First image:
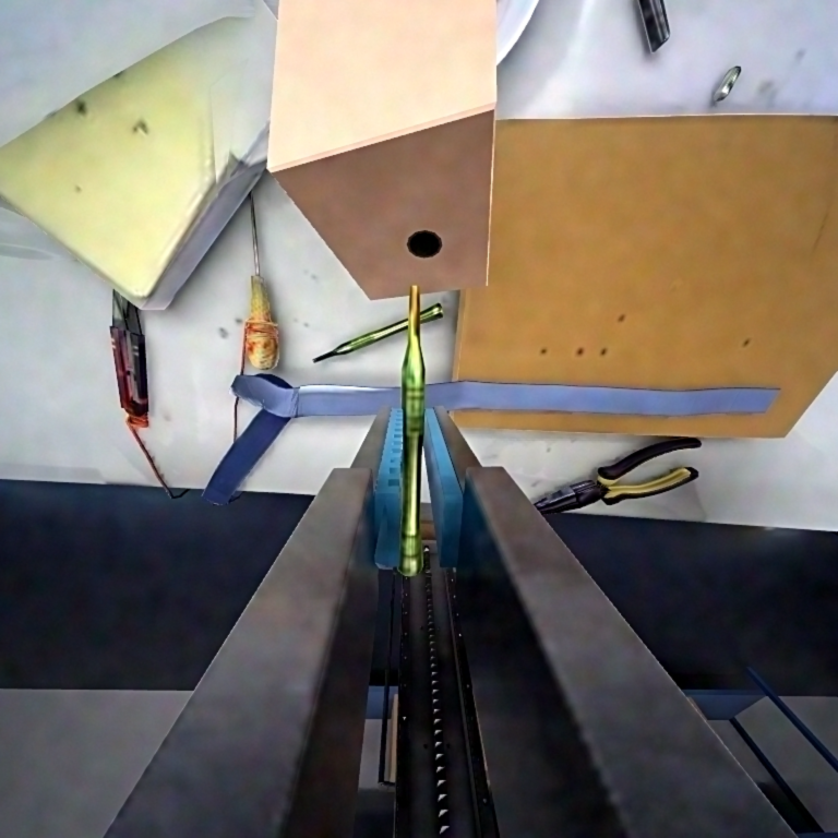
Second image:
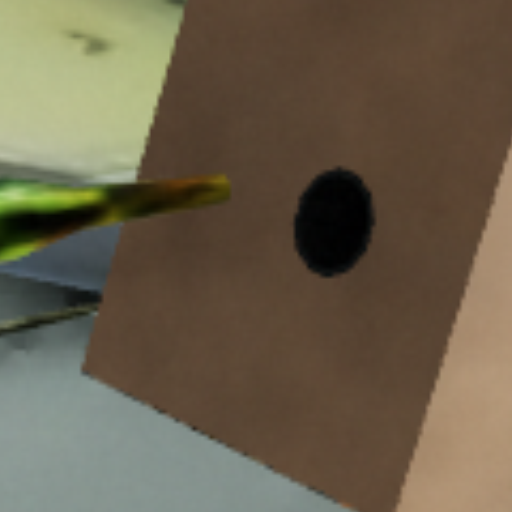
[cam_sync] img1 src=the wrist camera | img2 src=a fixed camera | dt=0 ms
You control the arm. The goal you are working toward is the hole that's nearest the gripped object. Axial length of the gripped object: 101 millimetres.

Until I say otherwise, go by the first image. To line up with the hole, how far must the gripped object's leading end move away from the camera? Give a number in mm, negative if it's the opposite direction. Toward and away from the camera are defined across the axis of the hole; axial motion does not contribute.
0.3

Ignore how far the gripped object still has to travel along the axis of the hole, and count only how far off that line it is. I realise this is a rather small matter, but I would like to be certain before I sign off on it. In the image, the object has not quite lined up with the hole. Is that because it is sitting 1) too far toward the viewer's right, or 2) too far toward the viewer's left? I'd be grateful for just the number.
2

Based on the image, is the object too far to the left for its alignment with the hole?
Yes

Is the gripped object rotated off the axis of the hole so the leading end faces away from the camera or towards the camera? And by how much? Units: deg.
16° towards

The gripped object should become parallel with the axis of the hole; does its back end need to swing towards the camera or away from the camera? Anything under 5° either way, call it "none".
towards
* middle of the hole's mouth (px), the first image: (424, 245)
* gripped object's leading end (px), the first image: (414, 287)
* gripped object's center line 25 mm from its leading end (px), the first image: (413, 369)
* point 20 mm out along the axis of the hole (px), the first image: (423, 305)
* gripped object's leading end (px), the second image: (220, 188)
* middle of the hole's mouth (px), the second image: (333, 222)
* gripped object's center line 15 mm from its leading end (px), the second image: (96, 206)
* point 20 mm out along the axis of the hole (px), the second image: (193, 197)
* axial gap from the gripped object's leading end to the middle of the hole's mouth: 14.2 mm
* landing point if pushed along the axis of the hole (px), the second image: (319, 206)
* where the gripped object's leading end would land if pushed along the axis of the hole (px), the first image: (415, 244)
